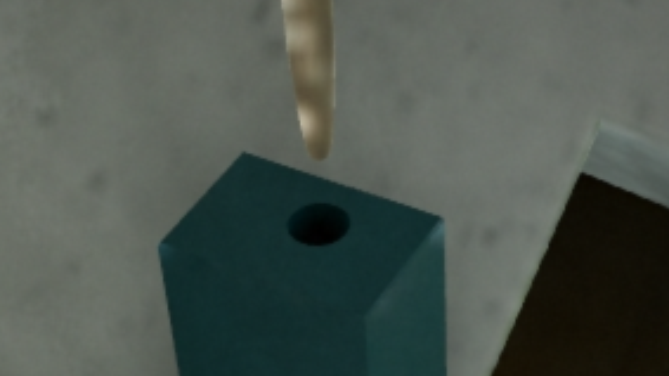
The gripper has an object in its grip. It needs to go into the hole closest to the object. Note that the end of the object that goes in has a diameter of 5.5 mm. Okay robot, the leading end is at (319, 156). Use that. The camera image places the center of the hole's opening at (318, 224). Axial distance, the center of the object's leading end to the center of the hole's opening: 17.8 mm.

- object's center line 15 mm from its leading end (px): (311, 49)
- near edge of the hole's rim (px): (320, 245)
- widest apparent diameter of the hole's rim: 64 px
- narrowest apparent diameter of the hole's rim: 42 px
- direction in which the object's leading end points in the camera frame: [0.12, 0.72, 0.69]
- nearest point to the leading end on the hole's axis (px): (309, 111)
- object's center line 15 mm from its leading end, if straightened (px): (311, 50)
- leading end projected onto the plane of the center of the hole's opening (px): (328, 270)

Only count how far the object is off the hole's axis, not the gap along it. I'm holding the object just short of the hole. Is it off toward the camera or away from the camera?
It's off toward the camera.

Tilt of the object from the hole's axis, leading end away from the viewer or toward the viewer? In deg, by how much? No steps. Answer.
toward, 0.6°
